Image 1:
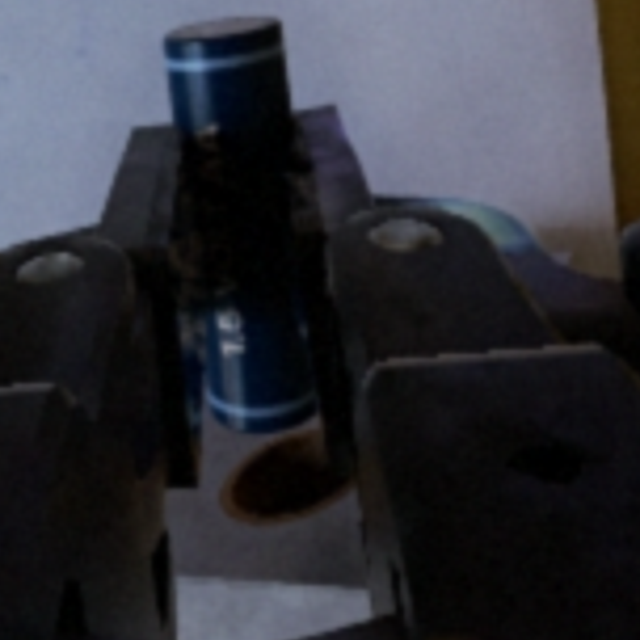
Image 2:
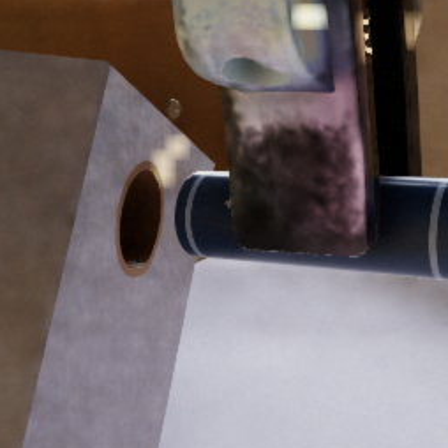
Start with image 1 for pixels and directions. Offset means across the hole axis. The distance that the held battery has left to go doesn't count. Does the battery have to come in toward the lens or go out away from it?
out
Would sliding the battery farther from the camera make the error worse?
No
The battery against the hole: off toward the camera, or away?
toward the camera
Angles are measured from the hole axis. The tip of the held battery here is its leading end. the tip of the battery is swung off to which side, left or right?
left
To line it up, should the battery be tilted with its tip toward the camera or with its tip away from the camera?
Tilt it 10° with its tip toward the camera.
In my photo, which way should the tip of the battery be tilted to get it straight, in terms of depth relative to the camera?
Toward the camera
